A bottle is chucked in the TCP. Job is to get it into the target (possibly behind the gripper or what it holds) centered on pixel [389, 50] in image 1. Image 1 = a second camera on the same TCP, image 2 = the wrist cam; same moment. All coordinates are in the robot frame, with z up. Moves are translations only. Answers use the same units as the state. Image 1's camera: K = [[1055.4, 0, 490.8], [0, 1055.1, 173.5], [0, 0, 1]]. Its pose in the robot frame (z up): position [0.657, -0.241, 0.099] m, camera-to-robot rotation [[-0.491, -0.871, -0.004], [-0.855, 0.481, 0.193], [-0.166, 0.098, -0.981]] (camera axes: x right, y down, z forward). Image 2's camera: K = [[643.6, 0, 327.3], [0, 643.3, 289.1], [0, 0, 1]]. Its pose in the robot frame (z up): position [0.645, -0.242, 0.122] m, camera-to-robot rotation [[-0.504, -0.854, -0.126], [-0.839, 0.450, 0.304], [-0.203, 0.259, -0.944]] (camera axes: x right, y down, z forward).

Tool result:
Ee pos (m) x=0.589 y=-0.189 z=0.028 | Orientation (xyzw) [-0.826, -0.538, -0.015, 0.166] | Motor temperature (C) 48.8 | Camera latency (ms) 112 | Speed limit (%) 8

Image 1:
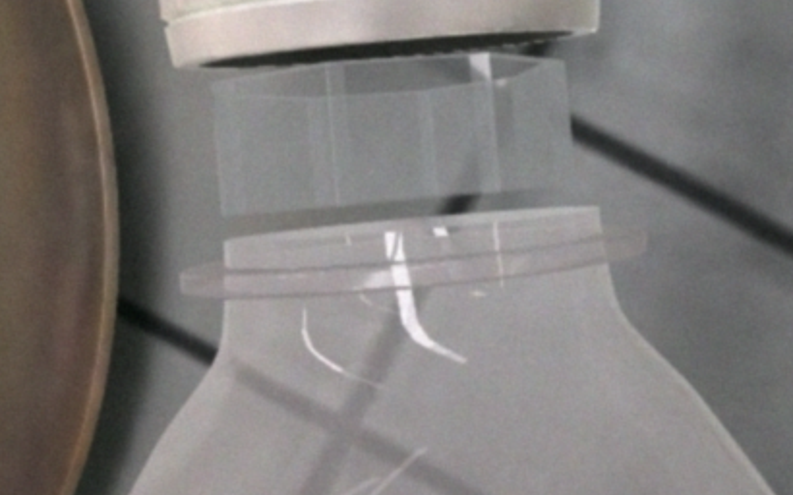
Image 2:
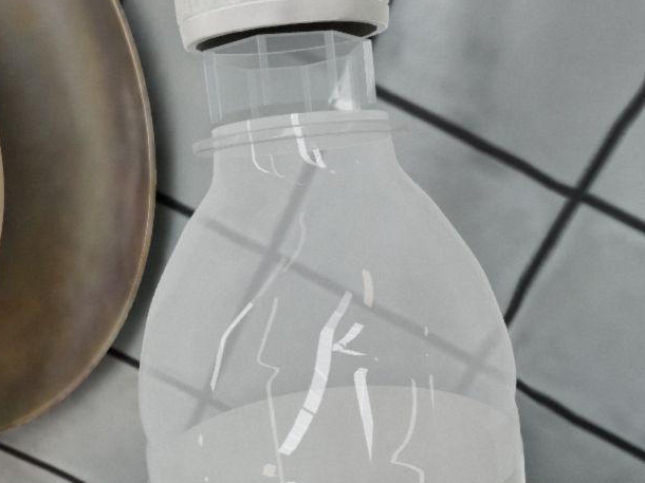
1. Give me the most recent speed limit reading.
8%

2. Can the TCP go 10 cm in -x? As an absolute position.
x=0.489 y=-0.189 z=0.028
